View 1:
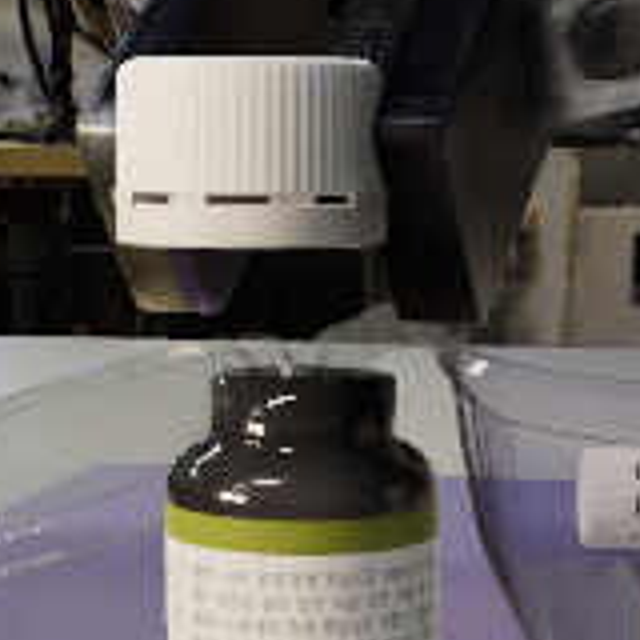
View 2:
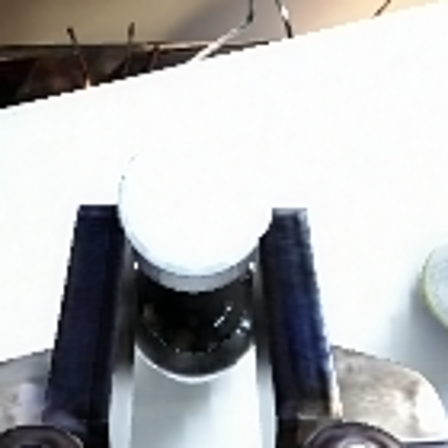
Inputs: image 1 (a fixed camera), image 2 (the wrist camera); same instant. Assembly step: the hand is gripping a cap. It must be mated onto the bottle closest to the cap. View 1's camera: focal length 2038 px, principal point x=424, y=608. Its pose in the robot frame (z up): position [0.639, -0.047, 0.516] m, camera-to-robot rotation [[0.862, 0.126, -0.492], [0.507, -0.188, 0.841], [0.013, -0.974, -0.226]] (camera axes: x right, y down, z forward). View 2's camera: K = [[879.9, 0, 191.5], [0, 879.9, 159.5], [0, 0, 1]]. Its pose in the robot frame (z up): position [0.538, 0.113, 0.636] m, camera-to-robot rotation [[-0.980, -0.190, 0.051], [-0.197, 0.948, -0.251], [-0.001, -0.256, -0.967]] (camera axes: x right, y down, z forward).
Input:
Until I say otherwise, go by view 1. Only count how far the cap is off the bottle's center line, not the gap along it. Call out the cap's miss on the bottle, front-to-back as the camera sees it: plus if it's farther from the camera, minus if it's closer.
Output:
-9.8 mm

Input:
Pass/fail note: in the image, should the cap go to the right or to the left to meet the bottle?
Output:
To the right

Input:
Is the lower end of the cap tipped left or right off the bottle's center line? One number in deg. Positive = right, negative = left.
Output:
0
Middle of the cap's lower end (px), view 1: x=252, y=241
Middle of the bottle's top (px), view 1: x=303, y=375
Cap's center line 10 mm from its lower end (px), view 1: x=250, y=113
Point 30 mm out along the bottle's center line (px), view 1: x=303, y=13
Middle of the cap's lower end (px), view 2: x=193, y=219
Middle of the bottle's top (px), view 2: x=193, y=300
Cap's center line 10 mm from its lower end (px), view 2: x=194, y=206
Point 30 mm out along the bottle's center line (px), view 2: x=193, y=276
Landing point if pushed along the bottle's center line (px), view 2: x=193, y=233
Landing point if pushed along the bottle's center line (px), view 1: x=253, y=389
